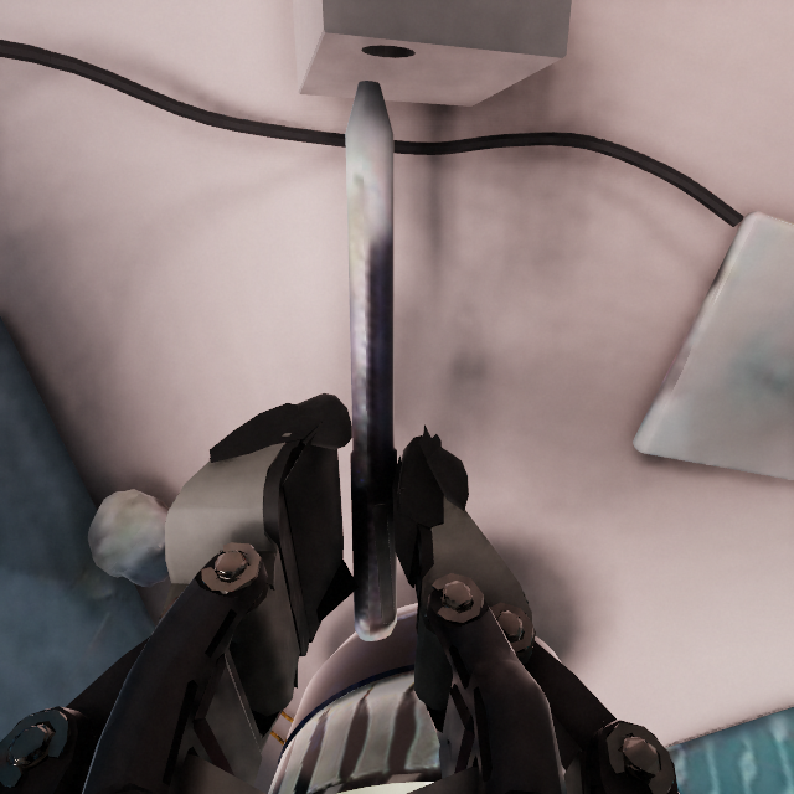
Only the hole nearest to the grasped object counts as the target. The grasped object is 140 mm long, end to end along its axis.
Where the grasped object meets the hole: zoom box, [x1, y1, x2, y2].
[230, 0, 490, 260]
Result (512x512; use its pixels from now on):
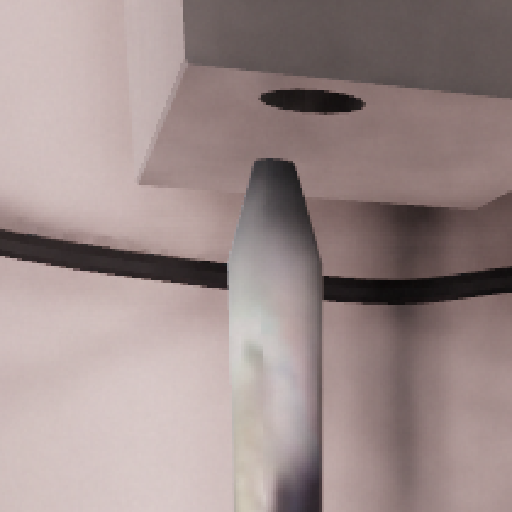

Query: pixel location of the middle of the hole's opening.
(312,101)

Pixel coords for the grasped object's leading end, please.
(274,163)

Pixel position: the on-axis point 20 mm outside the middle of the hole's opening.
(314,306)

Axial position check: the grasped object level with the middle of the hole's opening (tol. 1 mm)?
No

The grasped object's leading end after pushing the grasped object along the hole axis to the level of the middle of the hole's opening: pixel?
(273,101)

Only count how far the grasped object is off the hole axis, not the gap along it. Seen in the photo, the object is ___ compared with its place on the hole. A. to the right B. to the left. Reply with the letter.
B

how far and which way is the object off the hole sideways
4.3 mm left

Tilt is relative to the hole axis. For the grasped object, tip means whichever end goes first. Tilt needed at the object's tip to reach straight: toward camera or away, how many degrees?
Toward, 6°

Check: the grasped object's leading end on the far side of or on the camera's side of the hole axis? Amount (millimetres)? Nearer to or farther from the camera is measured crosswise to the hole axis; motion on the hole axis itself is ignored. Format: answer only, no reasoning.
0.1 mm to the far side

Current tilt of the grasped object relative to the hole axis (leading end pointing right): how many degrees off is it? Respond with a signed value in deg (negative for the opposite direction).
0

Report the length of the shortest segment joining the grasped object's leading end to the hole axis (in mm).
4.3
